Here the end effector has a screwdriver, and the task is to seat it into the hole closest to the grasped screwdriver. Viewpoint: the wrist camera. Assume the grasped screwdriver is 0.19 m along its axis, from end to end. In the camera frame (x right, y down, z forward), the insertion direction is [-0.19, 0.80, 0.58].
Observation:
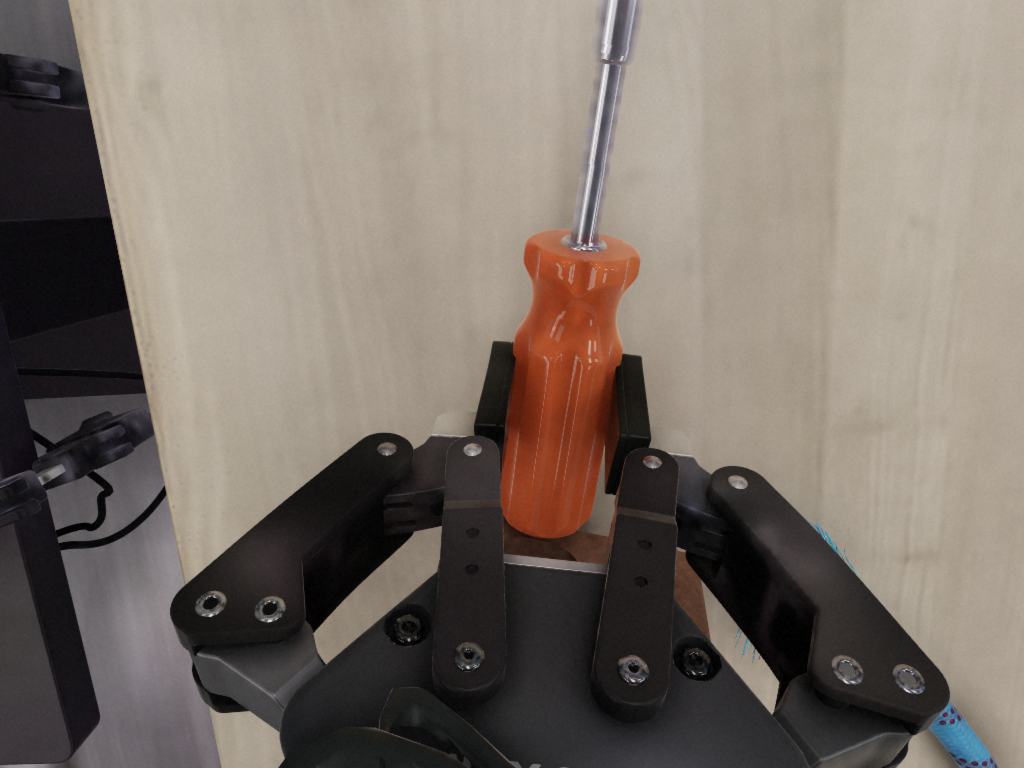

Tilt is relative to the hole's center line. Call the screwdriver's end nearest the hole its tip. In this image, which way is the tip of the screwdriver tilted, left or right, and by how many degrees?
Right, 7 degrees
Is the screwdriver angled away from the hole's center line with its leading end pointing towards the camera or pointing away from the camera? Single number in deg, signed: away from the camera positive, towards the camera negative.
-6
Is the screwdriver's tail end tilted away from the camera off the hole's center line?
yes
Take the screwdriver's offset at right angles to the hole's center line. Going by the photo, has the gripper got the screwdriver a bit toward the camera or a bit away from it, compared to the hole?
A bit away from the camera, 23 mm.
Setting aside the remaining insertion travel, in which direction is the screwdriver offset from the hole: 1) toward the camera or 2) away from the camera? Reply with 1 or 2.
2
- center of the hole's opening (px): [533, 583]
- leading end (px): [542, 515]
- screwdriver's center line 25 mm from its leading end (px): [552, 446]
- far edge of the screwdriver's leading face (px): [550, 492]
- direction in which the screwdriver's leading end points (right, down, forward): [-0.10, 0.88, 0.46]
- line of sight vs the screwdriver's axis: 52 deg
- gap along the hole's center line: 4 mm
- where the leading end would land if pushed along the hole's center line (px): [539, 523]
